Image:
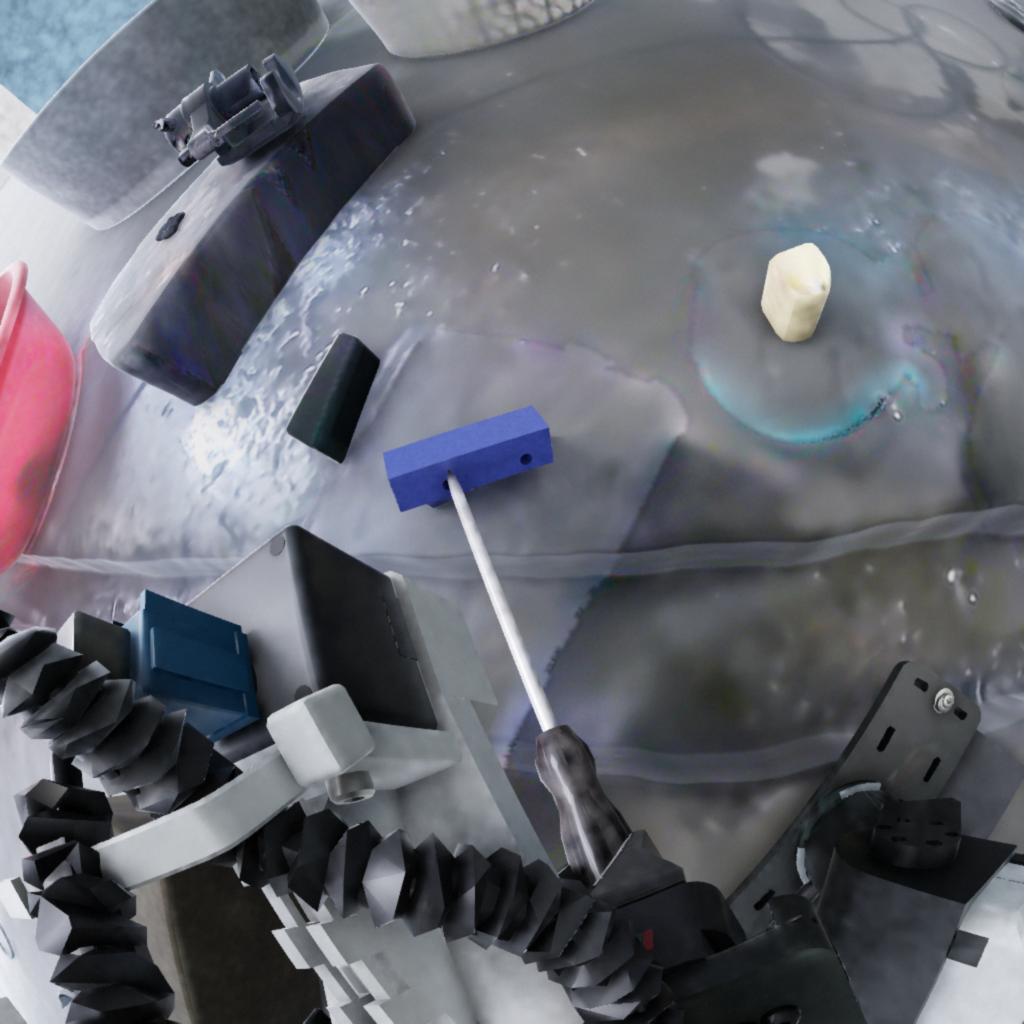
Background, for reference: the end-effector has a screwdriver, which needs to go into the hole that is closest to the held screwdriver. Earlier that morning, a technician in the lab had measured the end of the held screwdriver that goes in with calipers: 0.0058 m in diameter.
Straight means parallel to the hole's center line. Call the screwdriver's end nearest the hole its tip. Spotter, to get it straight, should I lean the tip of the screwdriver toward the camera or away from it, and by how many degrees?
Away from the camera, 8.6°
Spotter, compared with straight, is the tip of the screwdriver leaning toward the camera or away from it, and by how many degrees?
Toward the camera, 8.6°
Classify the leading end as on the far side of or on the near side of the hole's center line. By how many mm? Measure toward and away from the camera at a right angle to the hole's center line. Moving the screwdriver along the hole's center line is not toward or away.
Near side, 8.6 mm
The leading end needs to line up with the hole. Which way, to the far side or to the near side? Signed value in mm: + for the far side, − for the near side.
8.6
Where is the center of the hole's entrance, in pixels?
(448, 484)
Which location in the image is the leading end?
(448, 470)
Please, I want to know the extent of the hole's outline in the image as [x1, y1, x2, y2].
[442, 478, 455, 489]
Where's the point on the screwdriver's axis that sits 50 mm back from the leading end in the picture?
(476, 543)
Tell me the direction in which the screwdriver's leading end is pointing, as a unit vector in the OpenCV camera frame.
[-0.33, -0.69, 0.65]
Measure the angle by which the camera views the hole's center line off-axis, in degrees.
35.5°
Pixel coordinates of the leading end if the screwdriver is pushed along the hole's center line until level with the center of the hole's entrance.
(448, 469)
